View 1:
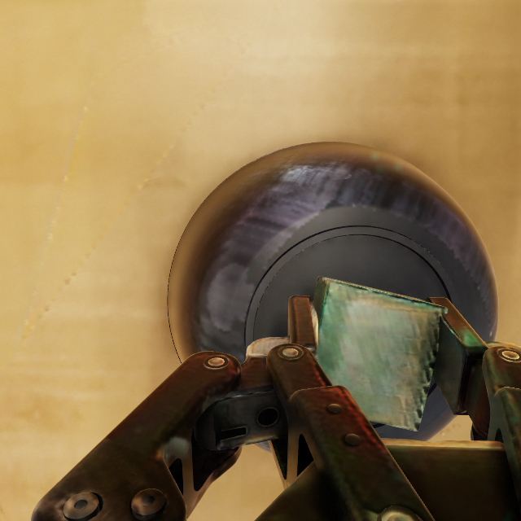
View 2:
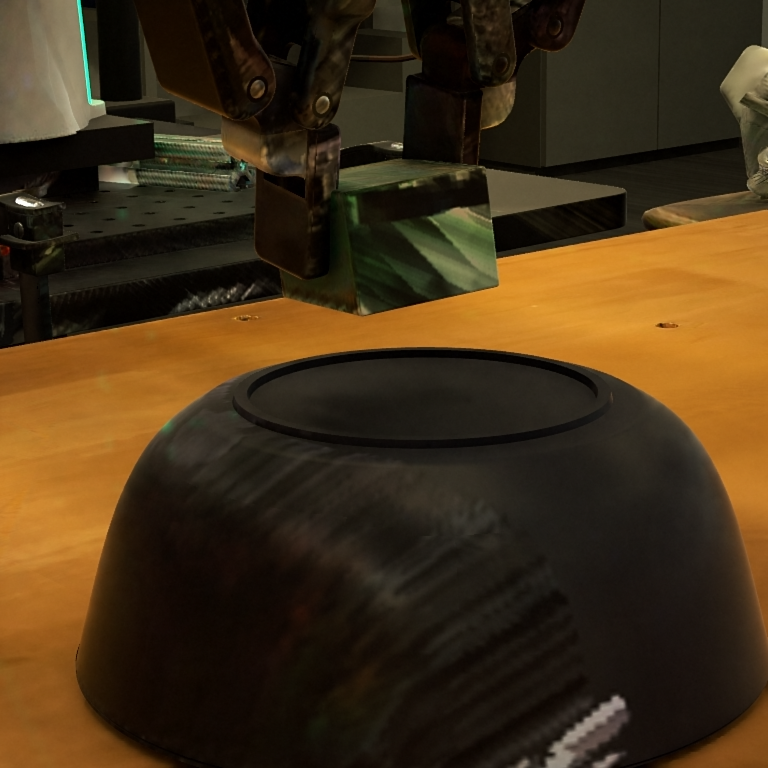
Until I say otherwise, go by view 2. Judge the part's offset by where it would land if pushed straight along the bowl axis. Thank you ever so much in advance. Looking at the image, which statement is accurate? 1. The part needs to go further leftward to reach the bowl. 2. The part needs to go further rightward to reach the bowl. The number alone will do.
2
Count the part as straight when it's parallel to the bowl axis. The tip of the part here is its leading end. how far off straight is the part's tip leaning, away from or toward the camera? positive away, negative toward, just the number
-1.7°
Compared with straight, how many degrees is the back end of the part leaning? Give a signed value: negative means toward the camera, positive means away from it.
+1.7°
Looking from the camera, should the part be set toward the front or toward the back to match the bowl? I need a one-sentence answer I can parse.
It should be set toward the front.
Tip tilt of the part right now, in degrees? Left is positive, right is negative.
-6.0°
